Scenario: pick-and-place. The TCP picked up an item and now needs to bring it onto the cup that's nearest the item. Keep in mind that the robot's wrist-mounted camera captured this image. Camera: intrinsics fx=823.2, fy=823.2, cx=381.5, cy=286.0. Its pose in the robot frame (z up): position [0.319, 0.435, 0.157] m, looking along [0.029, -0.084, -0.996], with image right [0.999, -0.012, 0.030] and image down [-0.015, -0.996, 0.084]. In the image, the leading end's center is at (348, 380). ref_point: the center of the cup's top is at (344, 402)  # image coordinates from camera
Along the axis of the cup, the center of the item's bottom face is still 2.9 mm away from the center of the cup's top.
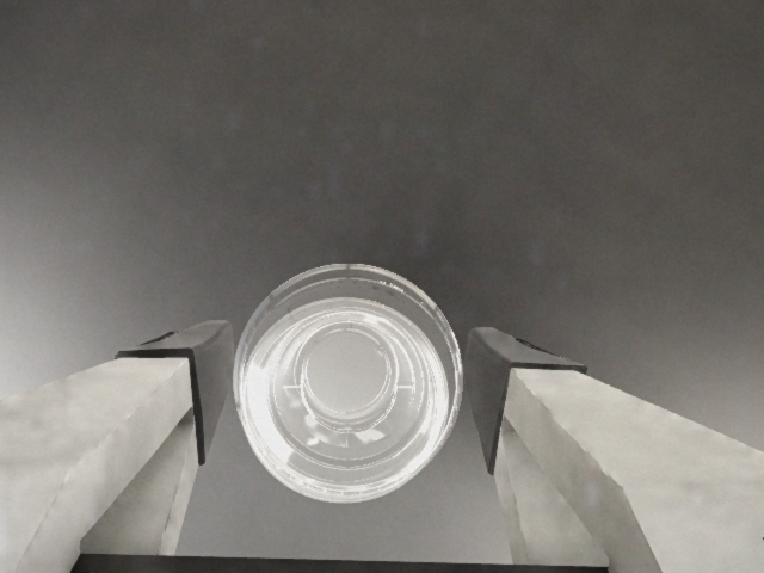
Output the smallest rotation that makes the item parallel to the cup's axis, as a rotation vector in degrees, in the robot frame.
[1, 0, 0]
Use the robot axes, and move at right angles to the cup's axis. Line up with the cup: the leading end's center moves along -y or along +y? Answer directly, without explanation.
-y
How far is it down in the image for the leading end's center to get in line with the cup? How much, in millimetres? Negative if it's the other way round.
5.2
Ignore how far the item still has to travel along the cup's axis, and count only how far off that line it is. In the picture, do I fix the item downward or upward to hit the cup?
Fix it downward in the picture.
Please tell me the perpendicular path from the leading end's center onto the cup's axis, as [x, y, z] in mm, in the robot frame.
[-1.0, -5.2, 0.0]
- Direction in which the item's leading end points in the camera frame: [-0.03, -0.07, 1.00]
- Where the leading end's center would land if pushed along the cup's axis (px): (348, 377)
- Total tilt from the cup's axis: 1°
